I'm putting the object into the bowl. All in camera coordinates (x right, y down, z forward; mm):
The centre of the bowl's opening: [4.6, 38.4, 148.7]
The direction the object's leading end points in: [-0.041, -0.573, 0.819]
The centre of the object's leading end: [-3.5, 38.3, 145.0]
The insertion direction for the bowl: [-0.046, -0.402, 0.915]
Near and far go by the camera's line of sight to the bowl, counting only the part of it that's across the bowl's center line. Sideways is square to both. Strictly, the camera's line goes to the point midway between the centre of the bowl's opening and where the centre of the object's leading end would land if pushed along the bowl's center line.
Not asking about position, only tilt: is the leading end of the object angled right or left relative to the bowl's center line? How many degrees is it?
Right, 1 deg
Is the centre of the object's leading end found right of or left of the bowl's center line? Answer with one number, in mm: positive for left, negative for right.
8.1
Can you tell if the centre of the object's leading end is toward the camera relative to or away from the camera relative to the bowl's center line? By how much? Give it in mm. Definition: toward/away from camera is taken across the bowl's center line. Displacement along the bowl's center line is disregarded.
Toward, 2.1 mm
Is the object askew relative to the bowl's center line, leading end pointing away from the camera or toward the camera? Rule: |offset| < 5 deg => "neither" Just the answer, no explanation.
Toward
